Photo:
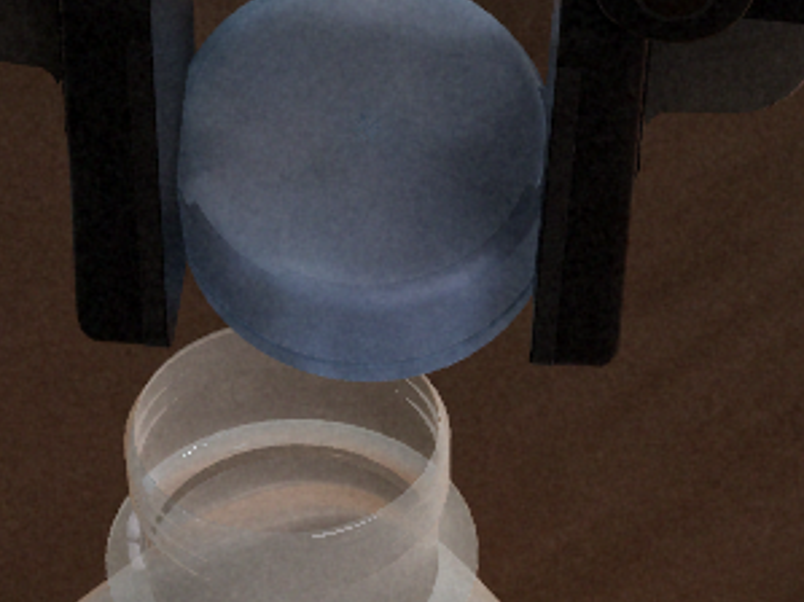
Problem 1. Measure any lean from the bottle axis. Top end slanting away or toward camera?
toward

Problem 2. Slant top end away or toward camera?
away

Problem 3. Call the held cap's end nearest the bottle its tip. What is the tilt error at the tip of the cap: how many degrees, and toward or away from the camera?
22° away from the camera

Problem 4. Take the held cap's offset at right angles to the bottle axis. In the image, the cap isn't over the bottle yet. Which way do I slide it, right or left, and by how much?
Left, 7 mm

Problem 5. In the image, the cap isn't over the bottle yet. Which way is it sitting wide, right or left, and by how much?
Right, 7 mm

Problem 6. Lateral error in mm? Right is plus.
7 mm

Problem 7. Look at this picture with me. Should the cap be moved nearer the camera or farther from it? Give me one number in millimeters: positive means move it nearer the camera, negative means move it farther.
+12 mm

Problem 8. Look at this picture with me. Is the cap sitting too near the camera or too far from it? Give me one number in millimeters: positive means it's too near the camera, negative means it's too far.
-12 mm
